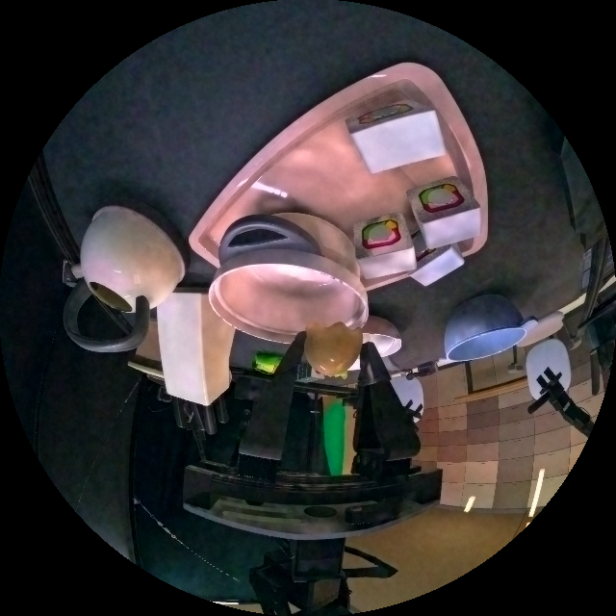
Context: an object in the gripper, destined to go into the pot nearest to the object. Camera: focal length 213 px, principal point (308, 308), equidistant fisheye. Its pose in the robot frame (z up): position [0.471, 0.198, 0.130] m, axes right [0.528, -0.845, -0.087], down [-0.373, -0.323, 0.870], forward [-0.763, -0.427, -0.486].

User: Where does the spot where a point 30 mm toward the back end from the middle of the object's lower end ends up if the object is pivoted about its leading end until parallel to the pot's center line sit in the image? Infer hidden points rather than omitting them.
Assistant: (331, 369)
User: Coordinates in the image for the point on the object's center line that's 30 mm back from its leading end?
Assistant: (325, 369)
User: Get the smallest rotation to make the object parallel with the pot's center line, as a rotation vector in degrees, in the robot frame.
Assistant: [4, 7, 0]
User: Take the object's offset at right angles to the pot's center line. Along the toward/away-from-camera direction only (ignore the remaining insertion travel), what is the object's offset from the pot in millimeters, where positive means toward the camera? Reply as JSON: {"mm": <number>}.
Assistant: {"mm": 3.3}
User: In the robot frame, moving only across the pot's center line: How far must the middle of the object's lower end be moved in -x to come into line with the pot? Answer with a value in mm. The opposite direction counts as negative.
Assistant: 19.7
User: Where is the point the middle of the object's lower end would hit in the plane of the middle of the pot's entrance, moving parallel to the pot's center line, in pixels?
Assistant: (333, 319)
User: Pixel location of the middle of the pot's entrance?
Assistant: (286, 316)
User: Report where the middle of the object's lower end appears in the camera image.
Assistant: (333, 327)
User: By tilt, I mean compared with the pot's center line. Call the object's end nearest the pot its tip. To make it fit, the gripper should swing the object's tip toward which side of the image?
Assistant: Left
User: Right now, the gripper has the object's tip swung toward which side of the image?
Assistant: Right
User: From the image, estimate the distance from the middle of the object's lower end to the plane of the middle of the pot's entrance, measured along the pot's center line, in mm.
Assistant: 6.5 mm
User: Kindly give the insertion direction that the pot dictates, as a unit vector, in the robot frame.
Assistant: [0.00, 0.00, -1.00]
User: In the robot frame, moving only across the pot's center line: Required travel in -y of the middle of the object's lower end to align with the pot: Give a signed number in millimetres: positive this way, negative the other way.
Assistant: -27.4
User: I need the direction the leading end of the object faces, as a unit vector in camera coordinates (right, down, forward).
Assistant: [0.20, -0.88, 0.42]
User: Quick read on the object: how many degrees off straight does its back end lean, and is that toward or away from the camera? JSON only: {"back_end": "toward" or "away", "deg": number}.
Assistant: {"back_end": "away", "deg": 4.0}
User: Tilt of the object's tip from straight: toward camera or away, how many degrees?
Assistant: Toward, 4.0°
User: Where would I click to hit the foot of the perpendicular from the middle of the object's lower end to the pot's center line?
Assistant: (285, 325)
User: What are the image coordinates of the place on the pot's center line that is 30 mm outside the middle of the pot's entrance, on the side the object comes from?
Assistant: (280, 356)
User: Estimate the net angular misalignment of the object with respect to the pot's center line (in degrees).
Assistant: 7.8 deg
